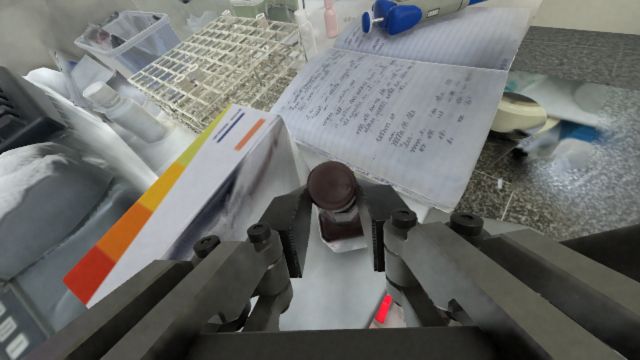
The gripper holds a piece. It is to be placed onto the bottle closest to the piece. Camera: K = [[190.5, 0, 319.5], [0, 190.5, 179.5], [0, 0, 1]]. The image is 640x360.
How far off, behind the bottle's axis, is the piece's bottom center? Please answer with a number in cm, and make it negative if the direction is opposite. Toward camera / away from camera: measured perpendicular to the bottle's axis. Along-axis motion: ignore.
0.53

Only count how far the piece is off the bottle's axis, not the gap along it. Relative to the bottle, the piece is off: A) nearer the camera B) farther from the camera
B

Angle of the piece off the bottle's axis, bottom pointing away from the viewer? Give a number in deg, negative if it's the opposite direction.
15

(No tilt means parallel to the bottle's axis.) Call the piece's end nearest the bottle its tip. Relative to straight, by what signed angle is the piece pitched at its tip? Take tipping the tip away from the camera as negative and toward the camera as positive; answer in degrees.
-15°
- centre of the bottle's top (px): [340, 198]
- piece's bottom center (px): [333, 190]
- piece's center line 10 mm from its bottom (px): [332, 186]
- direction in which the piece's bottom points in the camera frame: [0.13, 0.25, 0.96]
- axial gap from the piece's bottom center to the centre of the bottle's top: 0.39 cm
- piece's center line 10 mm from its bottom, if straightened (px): [330, 182]
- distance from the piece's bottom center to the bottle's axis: 0.60 cm
